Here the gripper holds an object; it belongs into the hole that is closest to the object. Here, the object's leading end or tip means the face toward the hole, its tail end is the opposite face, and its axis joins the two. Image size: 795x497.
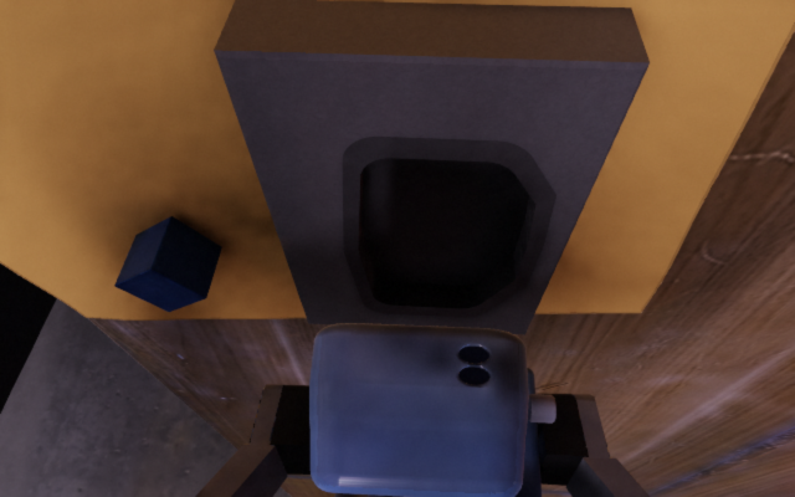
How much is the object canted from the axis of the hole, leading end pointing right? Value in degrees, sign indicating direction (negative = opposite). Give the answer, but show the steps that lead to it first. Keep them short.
Leading end at [427, 362]
30 mm back along its center line: [425, 483]
If it were straight, that would be at [424, 481]
The difference has a component of 1.1 px right
At about 4.13 px/mm, that's 1.1 / 4.13 = 0.3 mm
Its tail end leans asin(0.3 / 30) = 1° that way, so its leading end points left
Answer: -1

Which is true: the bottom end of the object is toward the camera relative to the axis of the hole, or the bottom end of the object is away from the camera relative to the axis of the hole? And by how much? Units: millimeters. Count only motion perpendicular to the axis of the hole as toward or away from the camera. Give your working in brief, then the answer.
Leading end at [427, 362], hole at [440, 248]
Gap along the axis ≈ 47.1 mm
Pushed straight in, it lands at [432, 223]
Its miss has a component of 25.5 px toward the camera
Scale that way ≈ 1.75 px/mm
Offset = 25.5 / 1.75 = 14.6 mm
Answer: 14.6 mm toward

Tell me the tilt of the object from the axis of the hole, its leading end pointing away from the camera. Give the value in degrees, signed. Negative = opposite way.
-11
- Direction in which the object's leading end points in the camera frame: [0.04, -0.92, 0.40]
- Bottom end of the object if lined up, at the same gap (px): [438, 381]
